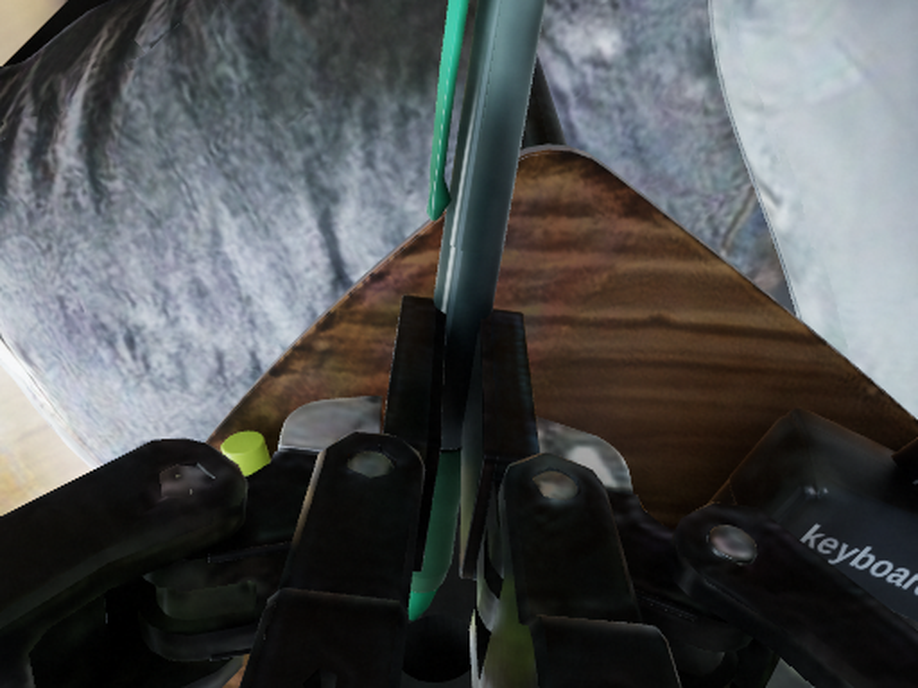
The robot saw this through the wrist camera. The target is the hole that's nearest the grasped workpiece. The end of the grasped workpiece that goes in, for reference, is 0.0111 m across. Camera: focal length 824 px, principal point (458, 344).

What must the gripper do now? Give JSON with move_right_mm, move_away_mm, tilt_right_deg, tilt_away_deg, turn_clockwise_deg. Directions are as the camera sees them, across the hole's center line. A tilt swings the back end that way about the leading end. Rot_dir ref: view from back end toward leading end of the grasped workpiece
{"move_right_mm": 4.4, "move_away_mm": -5.8, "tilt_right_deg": -8, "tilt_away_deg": 5, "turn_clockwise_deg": 0}
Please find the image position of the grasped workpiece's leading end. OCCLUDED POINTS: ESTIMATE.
(412, 617)
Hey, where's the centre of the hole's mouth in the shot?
(436, 647)
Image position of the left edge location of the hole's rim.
(393, 649)
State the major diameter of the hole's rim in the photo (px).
86
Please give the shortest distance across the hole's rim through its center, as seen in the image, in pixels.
67
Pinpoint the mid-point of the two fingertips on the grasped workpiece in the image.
(453, 358)
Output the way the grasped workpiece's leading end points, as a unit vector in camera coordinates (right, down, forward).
[-0.14, 0.85, 0.51]
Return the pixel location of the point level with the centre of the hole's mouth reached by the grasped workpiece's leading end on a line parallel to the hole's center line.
(413, 626)
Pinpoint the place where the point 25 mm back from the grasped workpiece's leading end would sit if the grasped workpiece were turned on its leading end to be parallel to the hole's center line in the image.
(407, 516)
